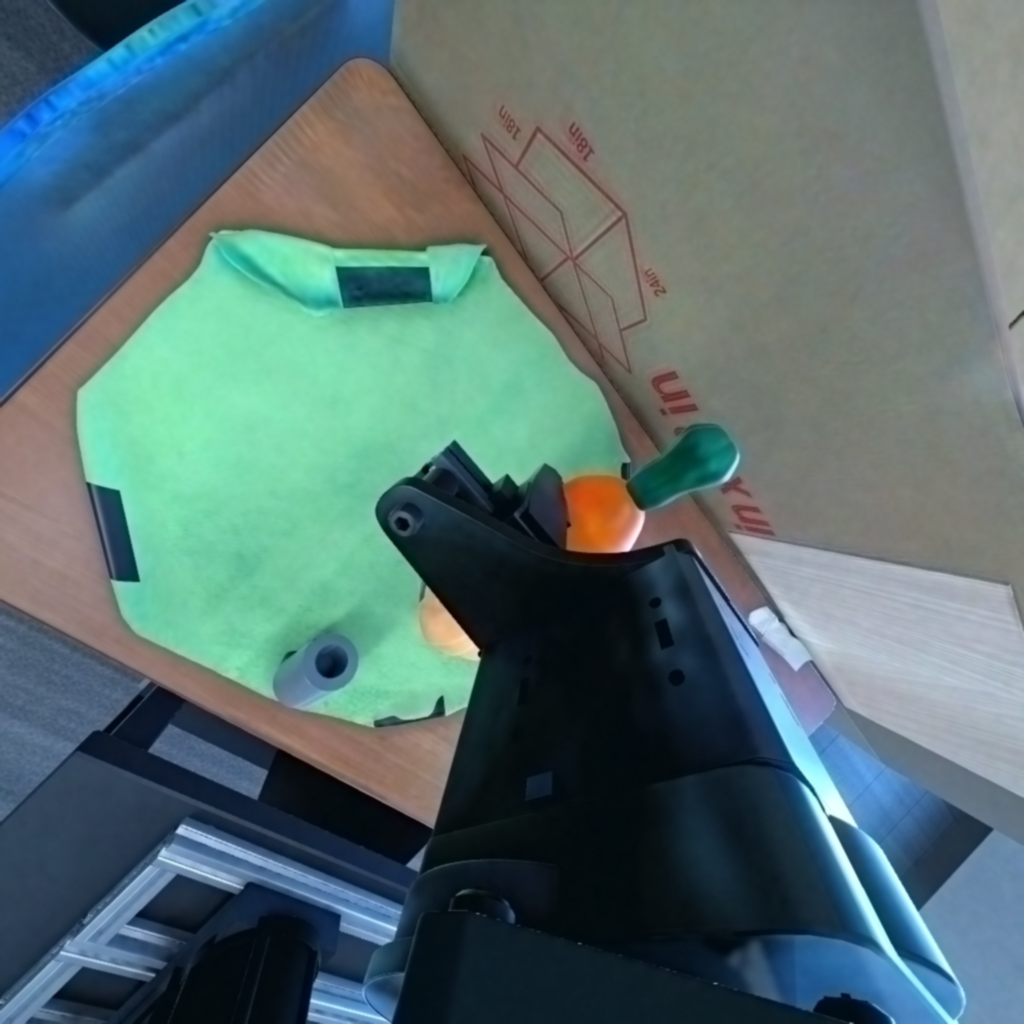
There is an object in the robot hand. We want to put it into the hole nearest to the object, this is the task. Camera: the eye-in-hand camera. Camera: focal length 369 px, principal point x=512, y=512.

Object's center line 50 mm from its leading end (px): x=527, y=551
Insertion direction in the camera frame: [-0.70, 0.49, 0.52]
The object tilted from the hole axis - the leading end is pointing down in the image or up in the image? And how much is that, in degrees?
0°
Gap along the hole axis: 97 mm
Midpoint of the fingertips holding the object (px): x=564, y=522
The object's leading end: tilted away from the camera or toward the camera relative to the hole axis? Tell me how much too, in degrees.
Toward, 1°
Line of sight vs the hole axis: 27°
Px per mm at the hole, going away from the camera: 1.9
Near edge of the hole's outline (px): x=316, y=670
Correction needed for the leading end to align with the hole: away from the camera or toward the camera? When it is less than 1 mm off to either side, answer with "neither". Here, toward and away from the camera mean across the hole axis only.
Toward
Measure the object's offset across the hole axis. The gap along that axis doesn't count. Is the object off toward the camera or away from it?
away
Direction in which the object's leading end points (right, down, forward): [-0.71, 0.49, 0.51]
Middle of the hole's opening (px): x=332, y=661
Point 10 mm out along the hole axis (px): x=340, y=655
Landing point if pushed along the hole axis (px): x=339, y=663
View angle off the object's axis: 43°
